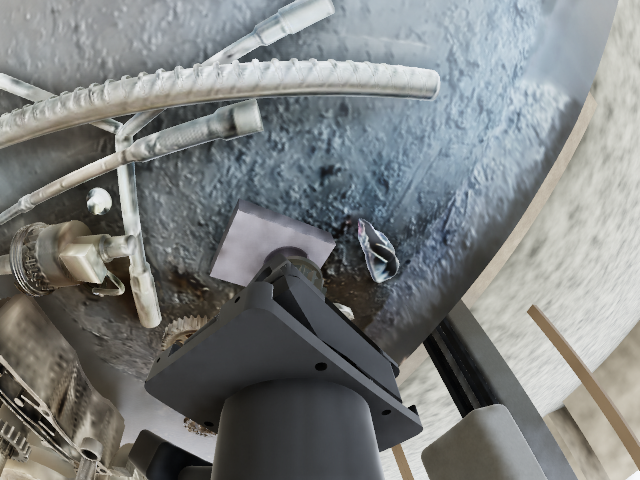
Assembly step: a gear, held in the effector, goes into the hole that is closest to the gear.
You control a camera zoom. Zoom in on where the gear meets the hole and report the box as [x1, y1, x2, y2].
[230, 210, 350, 330]
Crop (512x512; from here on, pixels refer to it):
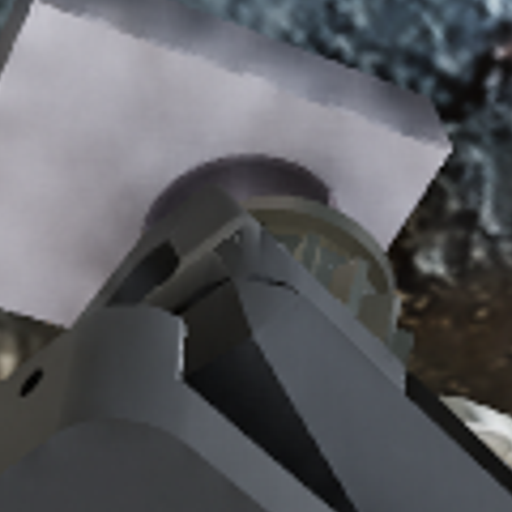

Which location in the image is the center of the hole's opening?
[242, 239]

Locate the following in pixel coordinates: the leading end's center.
[294, 273]

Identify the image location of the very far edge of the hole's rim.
[259, 313]

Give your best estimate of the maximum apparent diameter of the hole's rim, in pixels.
203 px

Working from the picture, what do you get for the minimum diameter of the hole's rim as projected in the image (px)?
160 px

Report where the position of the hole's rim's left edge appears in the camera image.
[143, 260]

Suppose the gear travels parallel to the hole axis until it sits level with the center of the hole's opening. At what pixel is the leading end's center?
[286, 240]
